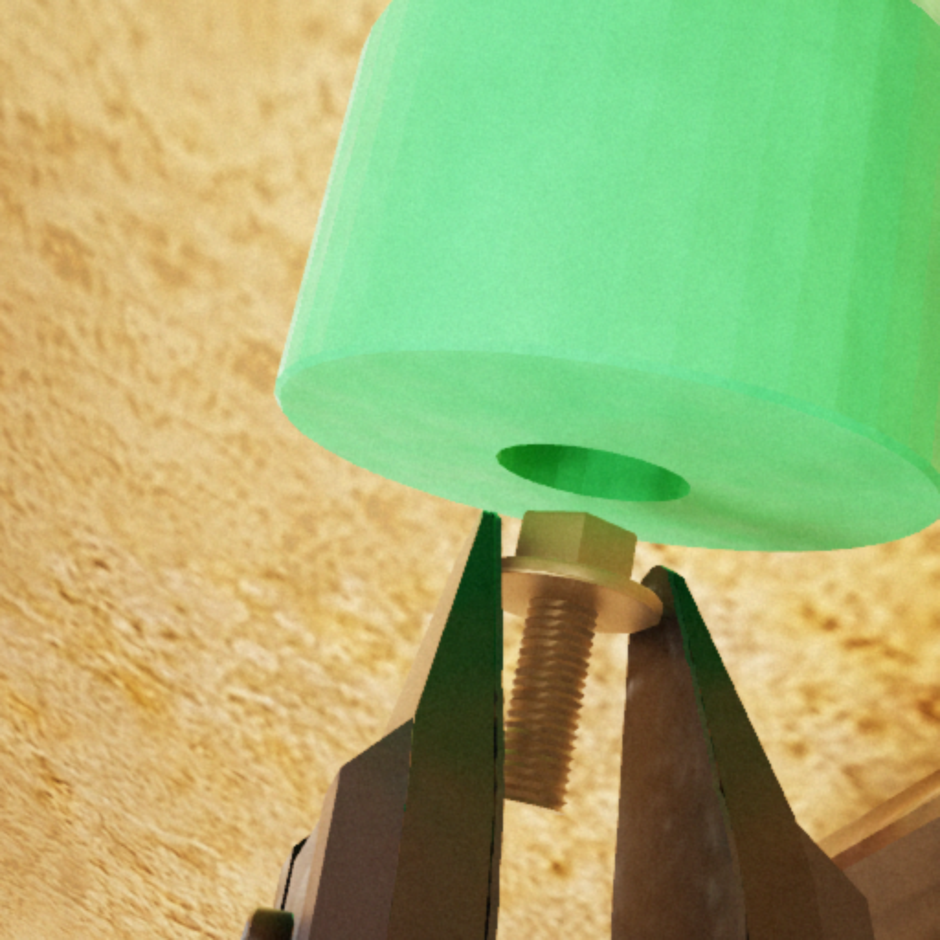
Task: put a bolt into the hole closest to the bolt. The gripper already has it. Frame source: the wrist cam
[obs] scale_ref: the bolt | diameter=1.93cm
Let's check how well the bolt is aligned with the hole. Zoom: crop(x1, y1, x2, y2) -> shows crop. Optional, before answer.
crop(400, 390, 900, 890)
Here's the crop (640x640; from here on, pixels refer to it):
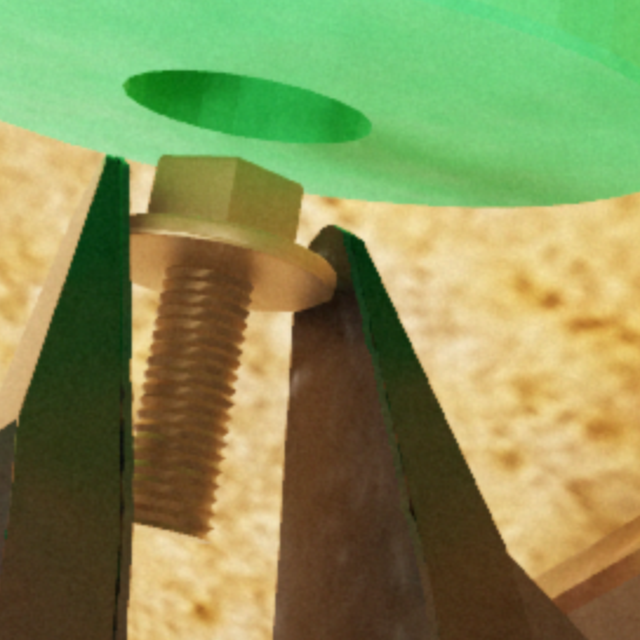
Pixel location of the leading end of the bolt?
(226,180)
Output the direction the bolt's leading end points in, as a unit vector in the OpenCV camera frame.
[0.21, -0.90, 0.37]
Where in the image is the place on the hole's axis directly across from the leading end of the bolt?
(231,185)
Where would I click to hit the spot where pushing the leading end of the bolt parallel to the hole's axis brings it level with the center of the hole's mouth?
(240,103)
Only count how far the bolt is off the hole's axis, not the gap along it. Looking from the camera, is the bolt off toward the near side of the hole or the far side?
Near side
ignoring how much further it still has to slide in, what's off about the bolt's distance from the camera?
it's too close
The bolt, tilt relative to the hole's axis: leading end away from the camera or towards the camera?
Away
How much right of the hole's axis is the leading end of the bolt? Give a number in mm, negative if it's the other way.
-0.5
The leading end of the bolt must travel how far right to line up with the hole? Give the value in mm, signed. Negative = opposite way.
0.5
